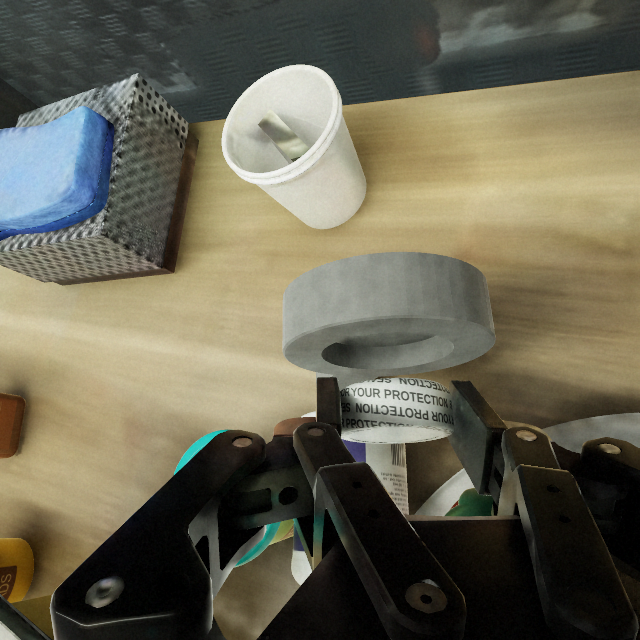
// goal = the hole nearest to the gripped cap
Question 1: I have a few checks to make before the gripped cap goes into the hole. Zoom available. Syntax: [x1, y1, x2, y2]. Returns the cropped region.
[260, 210, 540, 490]
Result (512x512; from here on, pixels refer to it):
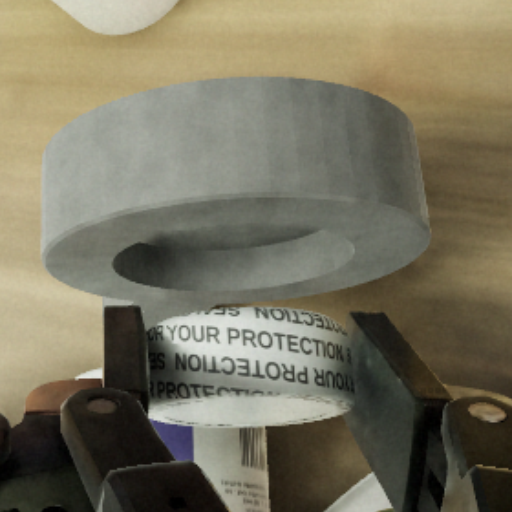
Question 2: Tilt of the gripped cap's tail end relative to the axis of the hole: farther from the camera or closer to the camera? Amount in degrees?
2.9° closer
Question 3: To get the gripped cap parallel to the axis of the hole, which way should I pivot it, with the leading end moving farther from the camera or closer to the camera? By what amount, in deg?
2.9° closer
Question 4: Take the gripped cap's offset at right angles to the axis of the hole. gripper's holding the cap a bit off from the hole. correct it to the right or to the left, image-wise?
to the left
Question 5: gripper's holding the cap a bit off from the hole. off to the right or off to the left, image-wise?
to the right
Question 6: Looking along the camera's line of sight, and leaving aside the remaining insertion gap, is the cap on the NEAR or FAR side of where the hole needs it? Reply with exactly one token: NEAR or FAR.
FAR
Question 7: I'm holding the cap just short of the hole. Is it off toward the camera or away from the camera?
It's off away from the camera.
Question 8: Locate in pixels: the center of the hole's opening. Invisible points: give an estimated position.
(231,261)
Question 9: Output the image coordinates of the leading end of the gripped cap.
(241,332)
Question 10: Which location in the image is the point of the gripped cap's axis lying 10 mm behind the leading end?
(244,384)
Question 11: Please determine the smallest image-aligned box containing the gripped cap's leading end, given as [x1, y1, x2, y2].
[140, 304, 344, 354]
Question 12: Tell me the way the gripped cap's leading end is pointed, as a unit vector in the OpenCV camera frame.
[-0.01, -0.92, 0.39]
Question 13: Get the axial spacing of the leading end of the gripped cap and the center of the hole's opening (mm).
12.4
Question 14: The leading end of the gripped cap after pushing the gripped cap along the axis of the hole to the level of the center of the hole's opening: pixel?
(236,269)
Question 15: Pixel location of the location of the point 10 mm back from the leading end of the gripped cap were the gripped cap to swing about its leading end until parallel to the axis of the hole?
(245,384)
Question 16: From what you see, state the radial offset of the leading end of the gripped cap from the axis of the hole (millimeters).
6.2
